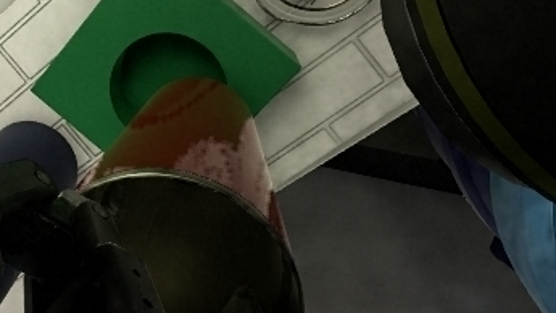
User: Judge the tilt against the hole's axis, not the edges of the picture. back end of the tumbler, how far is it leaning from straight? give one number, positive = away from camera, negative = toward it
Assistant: -2°
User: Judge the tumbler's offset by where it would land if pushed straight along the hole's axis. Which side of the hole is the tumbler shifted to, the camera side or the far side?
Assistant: The far side, 15.6 mm.
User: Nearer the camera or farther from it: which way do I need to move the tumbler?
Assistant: Nearer the camera.
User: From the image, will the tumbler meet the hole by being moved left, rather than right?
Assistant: Yes
